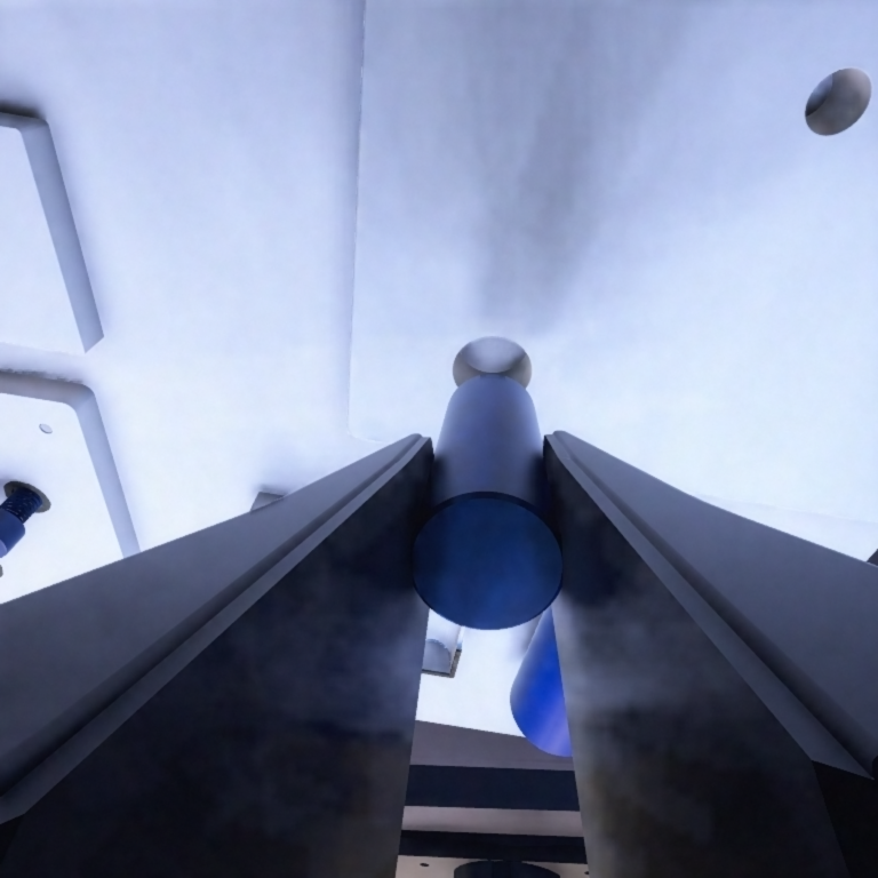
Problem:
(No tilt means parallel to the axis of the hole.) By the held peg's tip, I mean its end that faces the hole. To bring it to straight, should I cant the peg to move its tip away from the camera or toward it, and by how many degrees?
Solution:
Tip toward the camera, 18.5°

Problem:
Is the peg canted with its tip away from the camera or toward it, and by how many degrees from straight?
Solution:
Tip away from the camera, 18.5°

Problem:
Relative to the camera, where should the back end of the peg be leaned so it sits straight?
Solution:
Away from the camera

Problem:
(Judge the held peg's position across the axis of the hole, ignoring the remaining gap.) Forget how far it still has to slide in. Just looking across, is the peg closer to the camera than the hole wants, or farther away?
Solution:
closer

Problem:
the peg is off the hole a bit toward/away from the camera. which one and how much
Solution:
toward, 5.6 mm

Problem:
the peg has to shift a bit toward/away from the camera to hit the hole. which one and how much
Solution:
away, 5.6 mm
